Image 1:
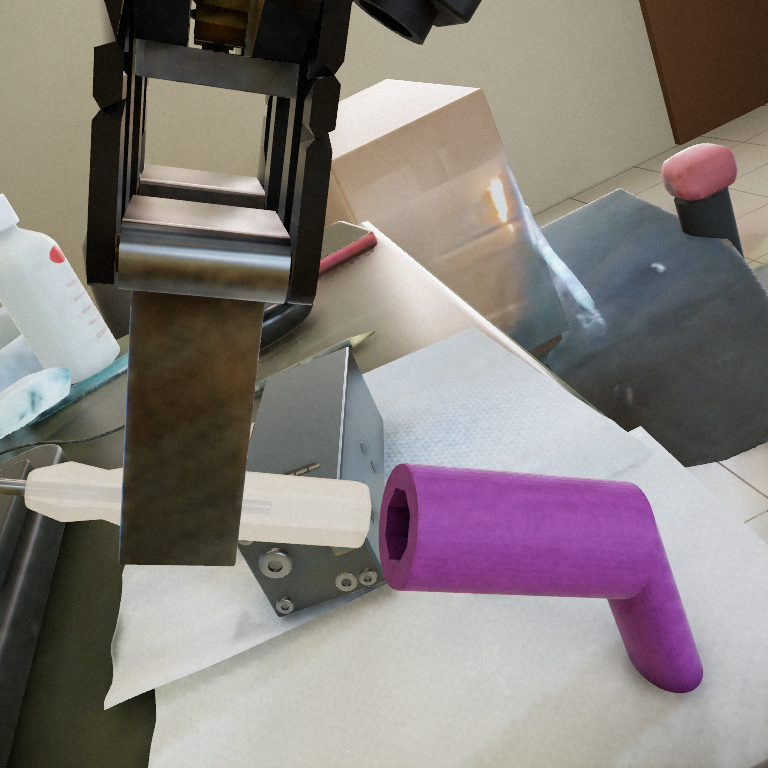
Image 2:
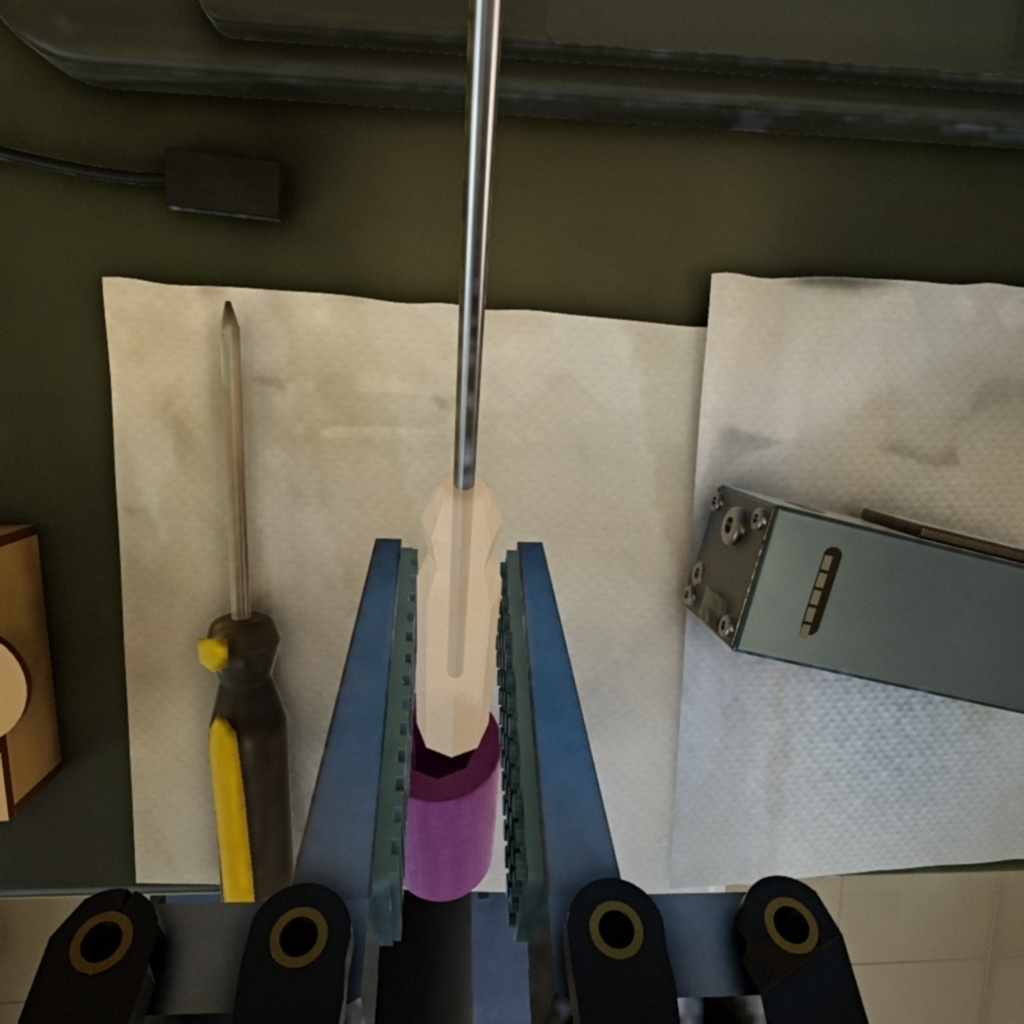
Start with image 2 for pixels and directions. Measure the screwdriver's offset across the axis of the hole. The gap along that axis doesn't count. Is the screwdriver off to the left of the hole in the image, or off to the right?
It's off to the right.
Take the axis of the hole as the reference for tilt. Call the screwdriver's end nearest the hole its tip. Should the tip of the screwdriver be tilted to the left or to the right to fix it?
The tip should be tilted to the right.
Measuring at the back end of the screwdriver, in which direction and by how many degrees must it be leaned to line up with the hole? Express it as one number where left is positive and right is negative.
+2°
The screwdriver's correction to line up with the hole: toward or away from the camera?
Away
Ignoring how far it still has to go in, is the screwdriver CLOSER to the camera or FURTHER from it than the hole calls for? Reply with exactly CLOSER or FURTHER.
CLOSER
